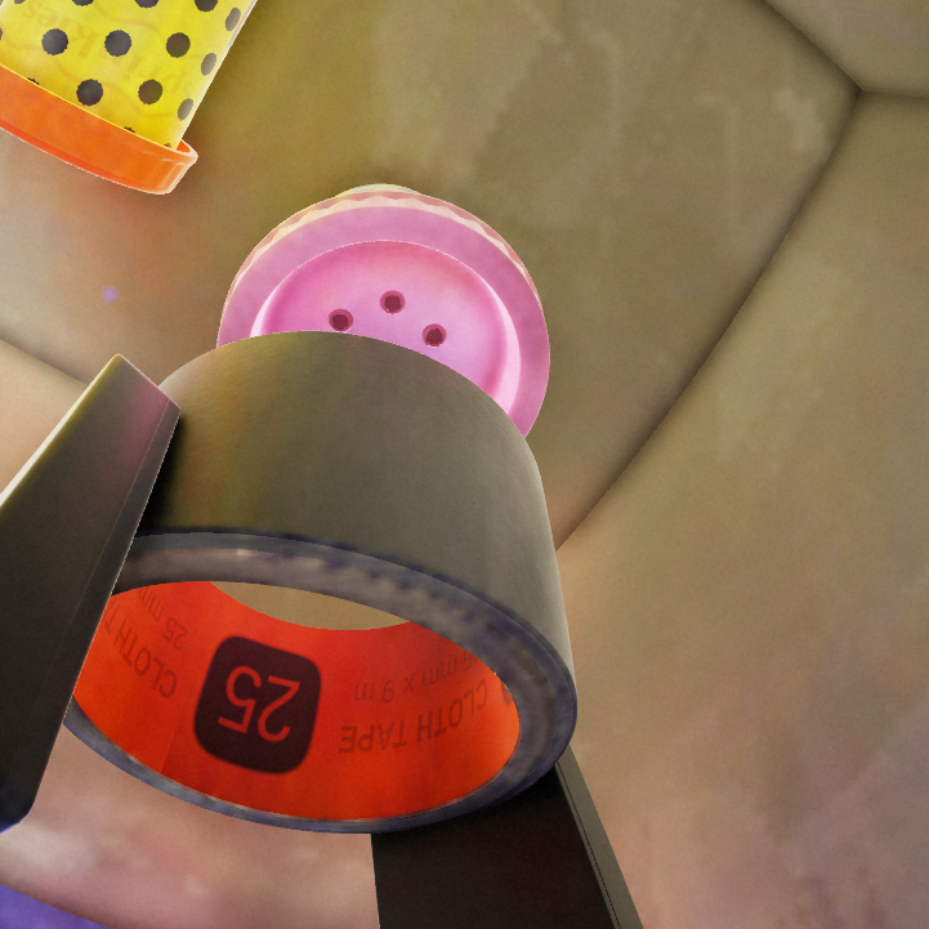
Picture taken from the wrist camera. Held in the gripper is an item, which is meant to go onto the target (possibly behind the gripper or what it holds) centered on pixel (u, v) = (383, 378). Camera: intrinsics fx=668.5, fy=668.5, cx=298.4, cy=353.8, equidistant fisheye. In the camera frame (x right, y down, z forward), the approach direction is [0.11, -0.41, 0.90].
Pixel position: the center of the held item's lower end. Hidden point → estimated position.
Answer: (326,521)

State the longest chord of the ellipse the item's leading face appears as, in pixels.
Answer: 423

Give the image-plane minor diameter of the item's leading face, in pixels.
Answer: 315

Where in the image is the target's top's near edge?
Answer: (392,208)

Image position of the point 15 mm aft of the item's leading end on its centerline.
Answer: (303,630)

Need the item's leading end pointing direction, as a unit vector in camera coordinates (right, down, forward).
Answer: [0.17, -0.47, 0.87]

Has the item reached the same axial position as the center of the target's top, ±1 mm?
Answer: no

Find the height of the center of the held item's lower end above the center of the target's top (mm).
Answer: 31

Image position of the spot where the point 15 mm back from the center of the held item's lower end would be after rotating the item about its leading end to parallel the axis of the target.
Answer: (313,624)

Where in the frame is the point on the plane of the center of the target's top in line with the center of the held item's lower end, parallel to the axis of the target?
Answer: (341,388)

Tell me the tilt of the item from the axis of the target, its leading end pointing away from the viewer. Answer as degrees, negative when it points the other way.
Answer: -4

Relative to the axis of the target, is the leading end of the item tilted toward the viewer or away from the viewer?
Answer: toward

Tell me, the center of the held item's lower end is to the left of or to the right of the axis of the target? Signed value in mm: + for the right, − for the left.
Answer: -6

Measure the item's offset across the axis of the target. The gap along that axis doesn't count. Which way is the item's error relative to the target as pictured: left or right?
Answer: Left

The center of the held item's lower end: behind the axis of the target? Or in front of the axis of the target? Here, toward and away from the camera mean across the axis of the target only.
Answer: behind

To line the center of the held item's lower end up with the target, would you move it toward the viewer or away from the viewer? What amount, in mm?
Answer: 2 mm toward

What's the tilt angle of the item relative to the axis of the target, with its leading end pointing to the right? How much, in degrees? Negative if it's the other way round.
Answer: 3

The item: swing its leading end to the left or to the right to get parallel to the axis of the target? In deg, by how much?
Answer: 3 degrees left

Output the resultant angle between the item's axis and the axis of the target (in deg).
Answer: 5
